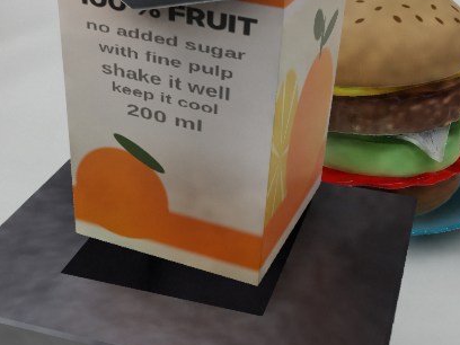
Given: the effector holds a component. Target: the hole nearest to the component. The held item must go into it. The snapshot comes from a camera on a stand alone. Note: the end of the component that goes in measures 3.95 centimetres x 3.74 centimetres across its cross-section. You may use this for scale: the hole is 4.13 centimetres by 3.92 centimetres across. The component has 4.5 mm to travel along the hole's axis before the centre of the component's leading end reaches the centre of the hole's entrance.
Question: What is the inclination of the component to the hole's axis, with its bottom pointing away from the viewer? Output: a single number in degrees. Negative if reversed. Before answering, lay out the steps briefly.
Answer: Bottom at (205,207)
30 mm back along its center line: (213,66)
If it were straight, that would be at (206,65)
The difference has a component of 0.8 px toward the viewer
At about 2.07 px/mm, that's 0.8 / 2.07 = 0.4 mm
Its back end leans asin(0.4 / 30) = 1° that way, so its bottom points away from the viewer
=> 1

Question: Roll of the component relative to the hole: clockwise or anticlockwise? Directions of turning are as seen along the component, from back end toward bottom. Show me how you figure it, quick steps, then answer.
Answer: Across its bottom, its midline runs from (124,185) to (292,230)
Matched to the hole, that would run from (121,188) to (294,226)
So it's rolled about 5° clockwise
=> clockwise

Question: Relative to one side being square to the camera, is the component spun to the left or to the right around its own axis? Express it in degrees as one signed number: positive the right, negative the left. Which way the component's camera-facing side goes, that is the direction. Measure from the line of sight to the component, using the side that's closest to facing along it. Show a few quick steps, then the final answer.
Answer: Across its bottom, its midline runs from (124,185) to (292,230)
Square to the camera, that would run from (114,202) to (296,211)
So it's rolled about 22° to the left
=> -22

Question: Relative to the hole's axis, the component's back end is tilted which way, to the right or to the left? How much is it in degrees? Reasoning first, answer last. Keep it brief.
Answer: Bottom at (205,207)
30 mm back along its center line: (213,66)
If it were straight, that would be at (206,65)
The difference has a component of 6.3 px to the right
At about 5.55 px/mm, that's 6.3 / 5.55 = 1.1 mm
Its back end leans asin(1.1 / 30) = 2° that way, so its bottom points to the left
=> 2 deg right

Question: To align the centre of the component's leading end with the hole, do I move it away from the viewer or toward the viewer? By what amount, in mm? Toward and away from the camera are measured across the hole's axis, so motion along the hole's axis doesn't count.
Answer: 3.2 mm toward

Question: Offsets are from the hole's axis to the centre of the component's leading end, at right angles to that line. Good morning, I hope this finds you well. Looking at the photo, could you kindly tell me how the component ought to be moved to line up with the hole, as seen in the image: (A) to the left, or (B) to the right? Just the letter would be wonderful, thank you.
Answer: A

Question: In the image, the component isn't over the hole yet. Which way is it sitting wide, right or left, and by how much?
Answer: Right, 2.0 mm
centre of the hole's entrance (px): (195,234)
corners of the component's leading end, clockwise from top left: (75,232), (165,146), (320,184), (258,286)
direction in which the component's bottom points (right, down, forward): [-0.05, 0.82, 0.57]
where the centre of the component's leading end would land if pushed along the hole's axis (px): (205,225)
